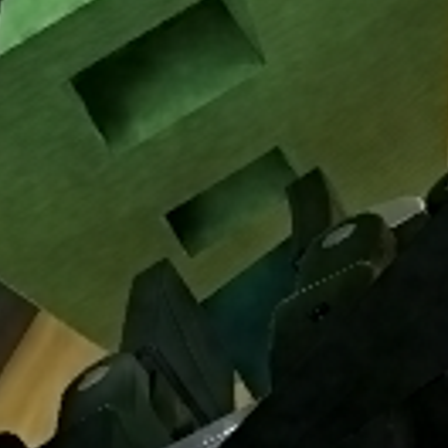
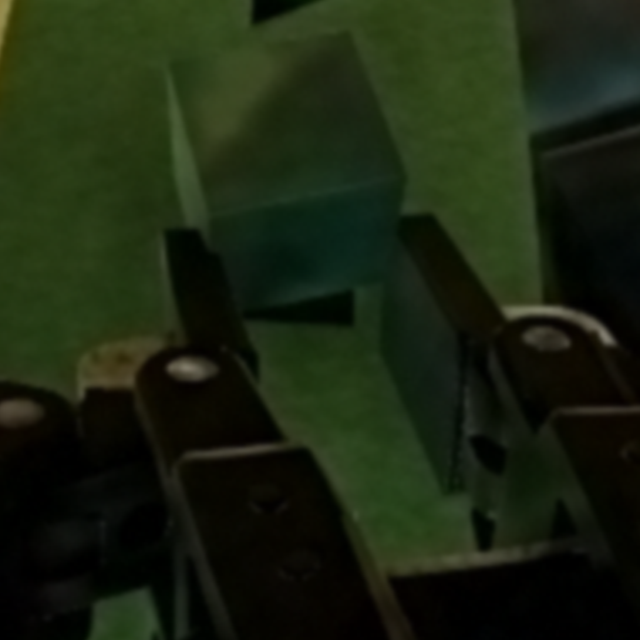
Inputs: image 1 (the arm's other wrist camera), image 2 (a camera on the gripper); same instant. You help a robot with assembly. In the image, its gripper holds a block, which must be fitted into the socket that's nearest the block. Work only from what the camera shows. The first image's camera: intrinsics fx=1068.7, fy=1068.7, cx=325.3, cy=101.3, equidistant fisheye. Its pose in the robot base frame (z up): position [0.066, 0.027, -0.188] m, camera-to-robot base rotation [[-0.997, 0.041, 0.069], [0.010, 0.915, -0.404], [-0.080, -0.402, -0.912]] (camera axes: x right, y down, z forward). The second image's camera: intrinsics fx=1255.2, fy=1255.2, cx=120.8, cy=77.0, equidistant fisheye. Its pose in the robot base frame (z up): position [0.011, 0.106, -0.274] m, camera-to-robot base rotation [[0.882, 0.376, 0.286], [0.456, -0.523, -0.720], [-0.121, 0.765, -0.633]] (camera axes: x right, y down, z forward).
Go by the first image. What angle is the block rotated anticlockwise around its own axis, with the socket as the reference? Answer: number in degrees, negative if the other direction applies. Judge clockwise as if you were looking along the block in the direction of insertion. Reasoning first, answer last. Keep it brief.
Across its leading end, its midline runs from [225, 308] to [334, 228]
Matched to the socket, that would run from [219, 306] to [338, 232]
So it's rolled about 17° anticlockwise
Answer: 17
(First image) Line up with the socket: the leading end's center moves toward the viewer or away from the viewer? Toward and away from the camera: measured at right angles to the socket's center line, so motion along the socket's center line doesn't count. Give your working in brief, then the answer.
The first image: leading end at [279, 269], socket at [236, 202]
The second image: leading end at [278, 227], socket at [275, 245]
Let g be the gap along the axis, d the offset away from the first image's camera, and s the offset to the right in the first image
s ≈ 0.1 mm
In the first image it looks 14.2 mm out along the axis: 0.94 g + 0.35 d = 14.2
In the second image it looks 2.6 mm out along the axis: 0.54 g + 0.84 d - 0.03 s = 2.6
Solving: g = 18.3 mm, d = -8.7 mm
Answer: away
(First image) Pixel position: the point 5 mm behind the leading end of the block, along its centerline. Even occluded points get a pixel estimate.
[293, 292]
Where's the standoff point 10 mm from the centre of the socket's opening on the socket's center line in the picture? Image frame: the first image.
[263, 244]
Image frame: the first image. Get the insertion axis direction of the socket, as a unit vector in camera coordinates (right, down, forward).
[-0.53, -0.76, 0.38]
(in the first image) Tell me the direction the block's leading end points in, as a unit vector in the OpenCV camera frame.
[-0.53, -0.76, 0.37]
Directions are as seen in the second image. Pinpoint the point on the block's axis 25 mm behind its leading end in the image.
[283, 117]
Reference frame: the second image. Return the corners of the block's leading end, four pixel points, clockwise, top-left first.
[173, 174], [338, 142], [388, 282], [210, 320]
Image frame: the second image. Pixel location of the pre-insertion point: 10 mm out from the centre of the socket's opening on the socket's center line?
[277, 209]
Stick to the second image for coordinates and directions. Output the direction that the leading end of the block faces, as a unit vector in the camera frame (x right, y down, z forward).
[0.07, 0.65, 0.76]
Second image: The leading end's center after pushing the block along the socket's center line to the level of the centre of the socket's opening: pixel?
[273, 292]
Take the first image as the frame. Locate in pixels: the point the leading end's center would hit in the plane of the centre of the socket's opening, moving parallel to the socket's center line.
[228, 188]
